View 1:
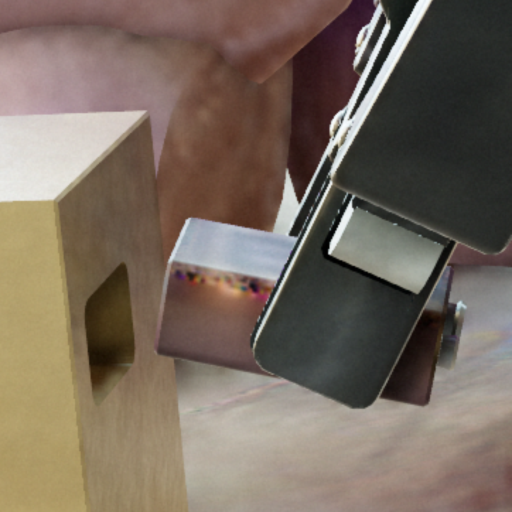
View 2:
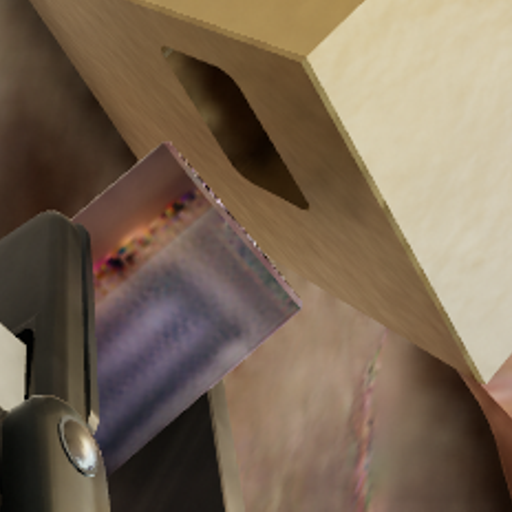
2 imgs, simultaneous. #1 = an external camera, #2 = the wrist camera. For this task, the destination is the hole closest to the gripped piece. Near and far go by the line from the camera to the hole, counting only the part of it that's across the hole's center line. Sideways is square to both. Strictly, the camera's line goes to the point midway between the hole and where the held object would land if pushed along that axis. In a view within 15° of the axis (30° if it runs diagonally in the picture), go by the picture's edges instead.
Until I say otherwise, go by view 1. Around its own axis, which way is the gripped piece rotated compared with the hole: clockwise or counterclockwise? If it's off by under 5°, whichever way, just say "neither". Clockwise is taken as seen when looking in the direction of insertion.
neither
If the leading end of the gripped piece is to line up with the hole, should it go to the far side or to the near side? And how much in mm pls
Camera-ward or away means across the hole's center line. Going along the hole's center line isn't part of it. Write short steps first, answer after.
View 1: leading end at (170, 284), hole at (110, 333)
View 2: leading end at (235, 221), hole at (234, 128)
Let g be the gap along the axis, d the offset away from view 1's camera, and s the offset downward in view 1
s ≈ -7.8 mm
In view 1 it looks 10.0 mm out along the axis: 0.96 g + 0.27 d = 10.0
In view 2 it looks 8.9 mm across the axis (down is positive): 0.59 d - 0.8 s = 8.9
Solving: g = 9.1 mm, d = 4.5 mm
=> near side, 4.5 mm
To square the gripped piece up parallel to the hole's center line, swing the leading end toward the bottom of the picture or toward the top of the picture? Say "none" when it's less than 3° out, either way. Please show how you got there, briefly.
Leading end at (170, 284)
30 mm back along its center line: (350, 319)
If it were straight, that would be at (350, 280)
The difference has a component of 38.5 px toward the bottom of the picture
At about 6.16 px/mm, that's 38.5 / 6.16 = 6.2 mm
Its rear end leans asin(6.2 / 30) = 12° that way, so its leading end points toward the top of the picture
=> down
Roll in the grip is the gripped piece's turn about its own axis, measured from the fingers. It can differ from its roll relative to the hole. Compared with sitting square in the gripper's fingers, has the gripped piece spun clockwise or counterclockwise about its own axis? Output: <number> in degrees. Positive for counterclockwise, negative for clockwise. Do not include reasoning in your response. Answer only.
-4
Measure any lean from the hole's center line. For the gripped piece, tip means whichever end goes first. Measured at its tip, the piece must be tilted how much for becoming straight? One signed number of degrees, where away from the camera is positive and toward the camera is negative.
+10°
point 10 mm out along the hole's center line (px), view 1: (169, 332)
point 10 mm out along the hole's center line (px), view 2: (183, 178)
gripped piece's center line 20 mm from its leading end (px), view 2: (120, 320)
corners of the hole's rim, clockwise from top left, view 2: (154, 41), (230, 72), (316, 216), (238, 176)
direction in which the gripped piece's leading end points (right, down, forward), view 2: [0.77, -0.64, 0.08]
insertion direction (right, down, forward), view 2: [0.70, -0.62, 0.34]
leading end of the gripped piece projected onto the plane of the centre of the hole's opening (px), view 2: (282, 174)
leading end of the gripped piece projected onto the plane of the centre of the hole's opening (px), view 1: (117, 285)
